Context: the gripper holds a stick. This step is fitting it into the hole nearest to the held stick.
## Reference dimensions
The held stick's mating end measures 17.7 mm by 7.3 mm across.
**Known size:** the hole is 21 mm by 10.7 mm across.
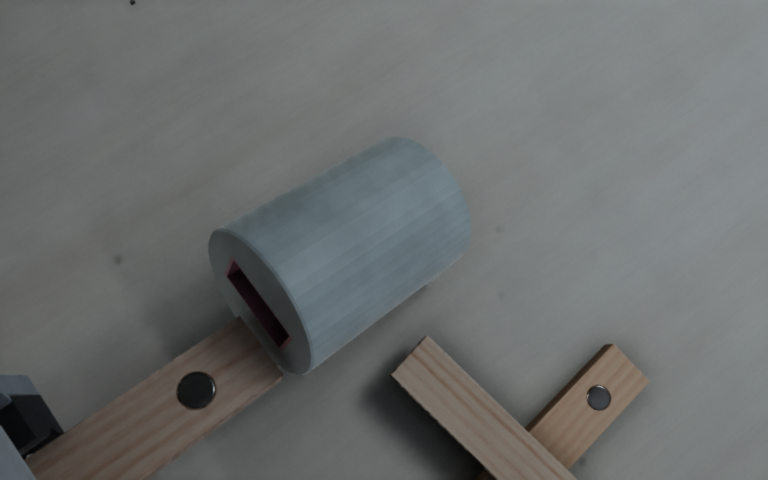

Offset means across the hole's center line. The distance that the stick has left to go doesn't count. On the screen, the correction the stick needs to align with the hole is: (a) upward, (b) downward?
(a) upward
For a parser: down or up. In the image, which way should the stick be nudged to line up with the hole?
up
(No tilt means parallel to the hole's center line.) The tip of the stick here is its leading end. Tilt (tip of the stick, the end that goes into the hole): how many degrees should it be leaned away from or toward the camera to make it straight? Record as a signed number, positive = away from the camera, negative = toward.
7°
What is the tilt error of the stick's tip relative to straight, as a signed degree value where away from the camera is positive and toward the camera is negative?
-7°
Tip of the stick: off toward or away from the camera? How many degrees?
Toward, 7°
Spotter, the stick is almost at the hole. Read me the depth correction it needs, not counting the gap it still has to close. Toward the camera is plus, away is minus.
+9.0 mm
